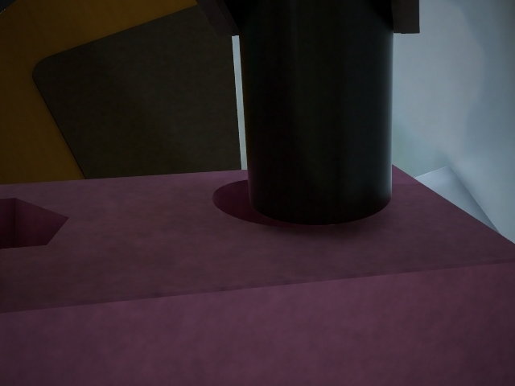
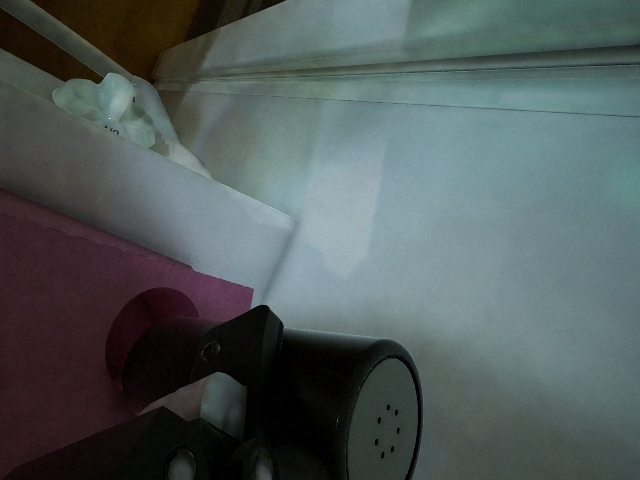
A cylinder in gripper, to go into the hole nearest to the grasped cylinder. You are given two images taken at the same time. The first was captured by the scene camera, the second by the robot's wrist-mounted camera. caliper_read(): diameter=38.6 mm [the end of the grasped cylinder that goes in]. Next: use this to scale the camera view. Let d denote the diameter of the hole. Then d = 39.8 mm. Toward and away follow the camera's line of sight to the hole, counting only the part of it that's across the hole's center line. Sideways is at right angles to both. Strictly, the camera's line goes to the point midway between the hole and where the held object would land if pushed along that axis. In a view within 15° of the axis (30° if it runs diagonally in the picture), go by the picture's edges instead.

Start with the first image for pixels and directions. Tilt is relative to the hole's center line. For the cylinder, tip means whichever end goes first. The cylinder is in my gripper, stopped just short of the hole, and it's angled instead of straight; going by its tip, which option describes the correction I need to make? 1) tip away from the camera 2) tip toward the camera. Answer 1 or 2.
2

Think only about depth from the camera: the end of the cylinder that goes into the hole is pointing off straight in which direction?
Away from the camera

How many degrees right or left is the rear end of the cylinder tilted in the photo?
6° left.

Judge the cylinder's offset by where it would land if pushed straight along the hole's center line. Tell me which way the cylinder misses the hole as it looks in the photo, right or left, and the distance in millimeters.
Right, 9.2 millimeters

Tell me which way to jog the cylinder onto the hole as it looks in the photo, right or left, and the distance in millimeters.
Left, 9.2 millimeters

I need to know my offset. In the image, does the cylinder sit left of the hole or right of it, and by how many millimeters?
Right of it, 9.2 mm

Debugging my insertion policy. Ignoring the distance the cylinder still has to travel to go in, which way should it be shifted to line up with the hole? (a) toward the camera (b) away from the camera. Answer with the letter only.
b

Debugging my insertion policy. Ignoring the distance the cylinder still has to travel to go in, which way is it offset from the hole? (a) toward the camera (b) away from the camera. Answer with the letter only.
a

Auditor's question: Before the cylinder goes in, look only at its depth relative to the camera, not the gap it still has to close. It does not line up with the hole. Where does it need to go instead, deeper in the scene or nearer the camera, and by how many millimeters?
Deeper in the scene, 5.2 mm
